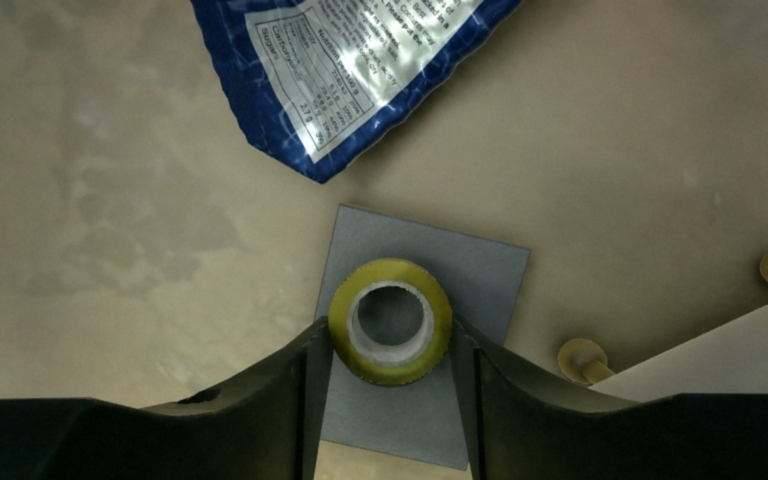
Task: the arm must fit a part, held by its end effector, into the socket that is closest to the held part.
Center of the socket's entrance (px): (390,334)
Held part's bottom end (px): (390,313)
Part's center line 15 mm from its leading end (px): (390,322)
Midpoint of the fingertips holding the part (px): (390,309)
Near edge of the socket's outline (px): (387,279)
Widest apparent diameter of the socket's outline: 113 px
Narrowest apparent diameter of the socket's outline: 107 px
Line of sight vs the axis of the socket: 23 degrees
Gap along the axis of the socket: 9.3 mm
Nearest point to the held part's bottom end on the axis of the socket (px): (391,343)
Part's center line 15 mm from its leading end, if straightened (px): (391,326)
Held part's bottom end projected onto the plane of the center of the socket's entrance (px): (390,306)

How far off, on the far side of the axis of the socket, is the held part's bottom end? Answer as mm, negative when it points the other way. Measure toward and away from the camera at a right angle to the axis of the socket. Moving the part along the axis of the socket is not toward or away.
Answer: -14.0

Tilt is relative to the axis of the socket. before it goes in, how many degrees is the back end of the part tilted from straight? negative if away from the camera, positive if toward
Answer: +6°
